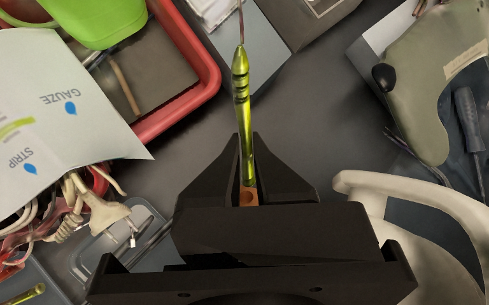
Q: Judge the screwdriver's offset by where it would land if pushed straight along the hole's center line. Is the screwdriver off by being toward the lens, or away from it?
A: Toward the lens, 1.7 mm.
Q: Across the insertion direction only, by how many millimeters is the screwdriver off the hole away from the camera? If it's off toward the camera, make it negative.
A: -1.7 mm
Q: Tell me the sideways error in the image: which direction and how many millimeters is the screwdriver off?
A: Right, 2.8 mm
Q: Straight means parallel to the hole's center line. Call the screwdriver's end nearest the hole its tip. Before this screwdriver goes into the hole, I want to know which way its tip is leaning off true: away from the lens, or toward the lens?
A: Toward the lens
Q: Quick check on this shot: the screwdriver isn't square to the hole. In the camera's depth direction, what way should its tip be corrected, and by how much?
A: Away from the camera, 4°
